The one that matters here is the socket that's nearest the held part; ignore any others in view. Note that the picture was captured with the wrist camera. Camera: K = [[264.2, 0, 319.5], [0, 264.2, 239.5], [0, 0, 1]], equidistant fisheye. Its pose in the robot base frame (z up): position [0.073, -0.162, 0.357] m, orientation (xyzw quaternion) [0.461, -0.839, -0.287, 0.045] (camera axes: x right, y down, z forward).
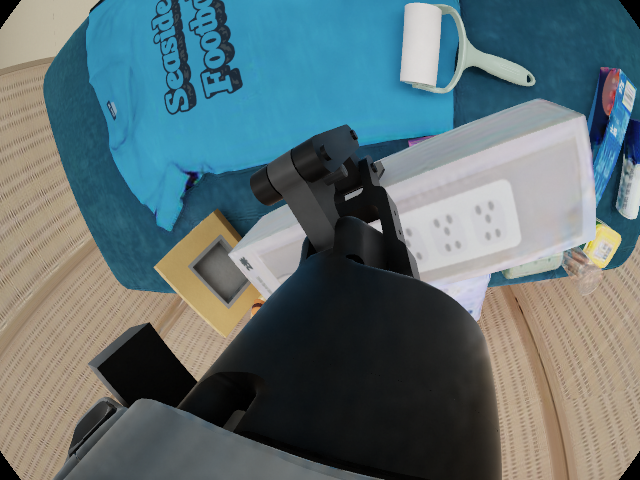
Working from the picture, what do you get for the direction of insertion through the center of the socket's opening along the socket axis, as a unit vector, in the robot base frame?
[0.00, 0.91, -0.41]
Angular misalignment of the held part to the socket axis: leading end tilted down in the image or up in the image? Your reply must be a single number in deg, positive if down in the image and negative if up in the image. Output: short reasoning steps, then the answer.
Leading end at (270, 265)
50 mm back along its center line: (309, 252)
If it were straight, that would be at (300, 259)
The difference has a component of 5.9 px up in the image
At about 1.19 px/mm, that's 5.9 / 1.19 = 5.0 mm
Its tail end leans asin(5.0 / 50) = 6° that way, so its leading end points down in the image
=> 6
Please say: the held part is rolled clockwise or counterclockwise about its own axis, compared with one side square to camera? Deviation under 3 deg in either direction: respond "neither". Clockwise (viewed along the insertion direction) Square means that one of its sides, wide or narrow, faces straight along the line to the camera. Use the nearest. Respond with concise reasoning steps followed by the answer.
Across its leading end, its midline runs from (245, 234) to (292, 292)
Square to the camera, that would run from (258, 227) to (282, 302)
So it's rolled about 28° counterclockwise
=> counterclockwise
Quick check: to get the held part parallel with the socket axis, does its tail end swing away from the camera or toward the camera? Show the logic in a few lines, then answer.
If it were straight, the held part would be seen about 30° from end-on
It's seen about 44° from end-on
Its tail end leans 44 - 30 = 14° away from the camera, so its leading end points toward the camera
=> toward
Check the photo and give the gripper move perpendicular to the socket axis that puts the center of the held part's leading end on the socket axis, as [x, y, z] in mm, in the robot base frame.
[-7.2, -5.0, -11.2]
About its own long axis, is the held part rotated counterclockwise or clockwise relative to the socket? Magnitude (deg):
1 deg clockwise
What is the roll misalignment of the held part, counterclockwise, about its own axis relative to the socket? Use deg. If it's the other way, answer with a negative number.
-1
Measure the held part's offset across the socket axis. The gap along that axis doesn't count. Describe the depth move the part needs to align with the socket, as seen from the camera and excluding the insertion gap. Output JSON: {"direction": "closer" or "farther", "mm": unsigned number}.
{"direction": "farther", "mm": 14.2}
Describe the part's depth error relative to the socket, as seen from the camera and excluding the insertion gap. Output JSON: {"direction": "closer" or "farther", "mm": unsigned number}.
{"direction": "closer", "mm": 14.2}
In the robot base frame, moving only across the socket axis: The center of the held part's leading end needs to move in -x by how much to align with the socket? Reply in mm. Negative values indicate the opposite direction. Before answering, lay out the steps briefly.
Move down in the image ≈ -1.3 mm, along [-0.81, 0.24, 0.53]
Move away from the camera ≈ 14.2 mm, along [-0.58, -0.33, -0.74]
x: -1.3 × -0.81 + 14.2 × -0.58 = -7.2 mm
=> 7.2
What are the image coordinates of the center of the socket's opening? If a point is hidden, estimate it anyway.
(224, 271)
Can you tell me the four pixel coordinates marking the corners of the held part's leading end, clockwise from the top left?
(262, 216), (304, 272), (280, 315), (226, 255)
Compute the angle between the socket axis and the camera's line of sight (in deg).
20
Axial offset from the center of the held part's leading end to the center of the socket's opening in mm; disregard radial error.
Unclear from this far: roughly 151 to 194 mm. A closer look would settle it.
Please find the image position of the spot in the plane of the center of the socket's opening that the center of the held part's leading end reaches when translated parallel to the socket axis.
(215, 273)
